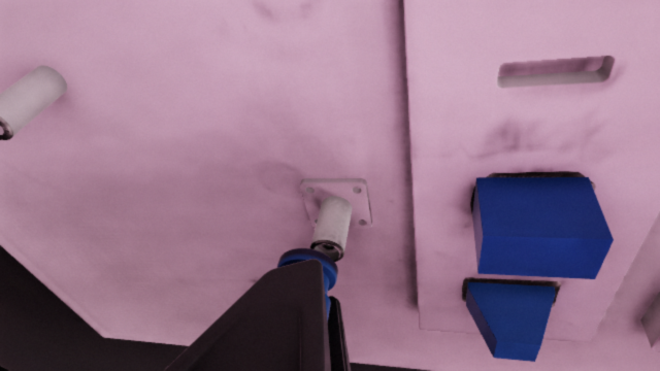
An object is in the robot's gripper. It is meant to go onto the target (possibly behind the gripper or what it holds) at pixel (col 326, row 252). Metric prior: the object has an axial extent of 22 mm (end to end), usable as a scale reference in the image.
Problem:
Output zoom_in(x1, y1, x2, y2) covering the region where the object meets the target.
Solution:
zoom_in(250, 200, 370, 320)
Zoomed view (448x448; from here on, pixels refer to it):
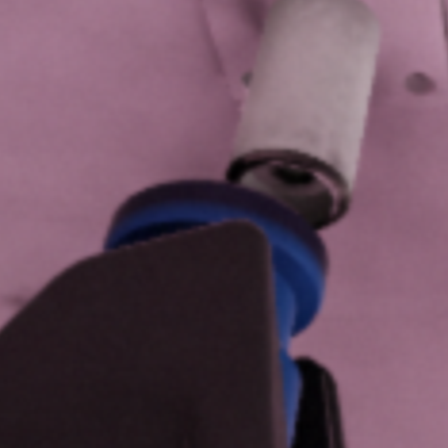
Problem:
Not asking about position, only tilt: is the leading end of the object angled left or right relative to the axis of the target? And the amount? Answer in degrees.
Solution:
1.5° left
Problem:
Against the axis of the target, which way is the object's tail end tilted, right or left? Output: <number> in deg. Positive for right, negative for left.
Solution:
+1.5
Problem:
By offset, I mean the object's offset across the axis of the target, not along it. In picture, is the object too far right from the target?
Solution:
No
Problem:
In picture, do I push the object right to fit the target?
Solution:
Yes
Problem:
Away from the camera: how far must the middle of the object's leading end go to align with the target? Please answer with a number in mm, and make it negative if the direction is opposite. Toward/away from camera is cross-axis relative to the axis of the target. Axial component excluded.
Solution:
-2.0
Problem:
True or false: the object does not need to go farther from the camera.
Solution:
True
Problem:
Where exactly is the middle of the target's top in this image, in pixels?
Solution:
[286, 195]
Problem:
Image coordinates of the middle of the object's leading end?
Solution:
[219, 245]
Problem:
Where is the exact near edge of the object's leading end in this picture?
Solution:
[233, 178]
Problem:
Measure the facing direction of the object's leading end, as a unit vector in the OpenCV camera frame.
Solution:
[0.14, -0.68, 0.72]
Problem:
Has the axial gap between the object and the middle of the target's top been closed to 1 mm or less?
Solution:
No
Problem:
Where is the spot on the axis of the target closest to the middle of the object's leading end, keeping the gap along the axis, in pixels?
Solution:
[276, 240]
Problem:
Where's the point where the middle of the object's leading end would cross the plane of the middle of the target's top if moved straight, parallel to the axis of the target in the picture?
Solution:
[230, 201]
